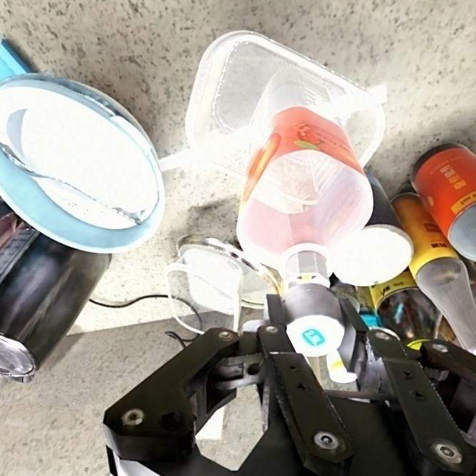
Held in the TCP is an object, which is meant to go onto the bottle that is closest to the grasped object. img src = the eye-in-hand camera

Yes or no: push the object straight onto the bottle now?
No. Tilt the object's rear end 3° left and 5° farther from the camera, pivoting on its leading end. Shift the object 0.18 cm farther from the camera. Then slide it straight on.
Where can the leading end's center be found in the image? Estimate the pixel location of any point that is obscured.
(307, 305)
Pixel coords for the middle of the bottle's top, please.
(306, 288)
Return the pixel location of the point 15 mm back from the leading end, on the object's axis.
(311, 326)
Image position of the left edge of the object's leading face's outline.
(277, 309)
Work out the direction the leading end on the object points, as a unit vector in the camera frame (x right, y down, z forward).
[0.07, -0.65, 0.76]
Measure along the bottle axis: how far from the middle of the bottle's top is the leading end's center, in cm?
1.40 cm
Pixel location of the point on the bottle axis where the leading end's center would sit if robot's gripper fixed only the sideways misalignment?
(308, 307)
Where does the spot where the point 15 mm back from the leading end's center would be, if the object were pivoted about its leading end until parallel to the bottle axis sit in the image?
(310, 328)
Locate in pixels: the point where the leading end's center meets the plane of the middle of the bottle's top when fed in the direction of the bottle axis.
(305, 286)
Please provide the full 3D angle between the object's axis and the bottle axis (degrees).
6
